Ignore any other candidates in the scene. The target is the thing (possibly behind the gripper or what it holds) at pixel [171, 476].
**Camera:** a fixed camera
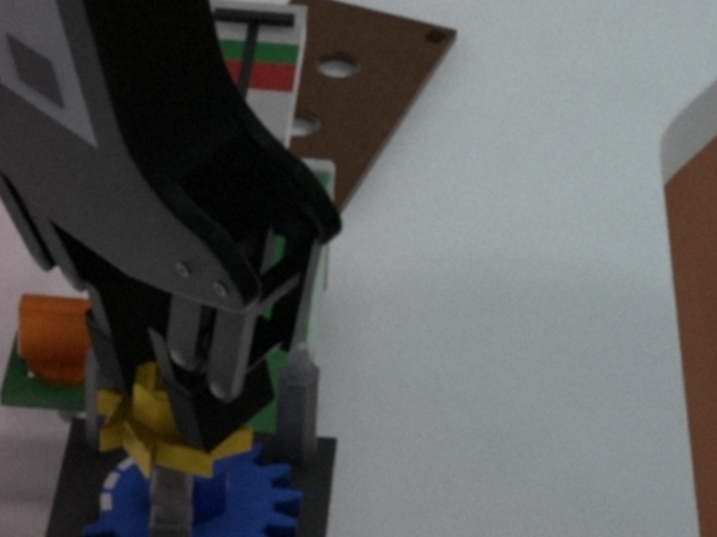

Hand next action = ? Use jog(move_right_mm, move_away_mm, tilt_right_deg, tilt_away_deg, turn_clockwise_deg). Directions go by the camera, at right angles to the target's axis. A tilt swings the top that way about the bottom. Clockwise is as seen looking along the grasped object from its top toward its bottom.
jog(-0.4, -0.1, -2, -3, 0)
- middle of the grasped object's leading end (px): (173, 432)
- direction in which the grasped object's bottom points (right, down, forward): [-0.12, 0.82, 0.56]
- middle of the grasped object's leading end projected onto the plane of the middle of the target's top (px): (173, 475)
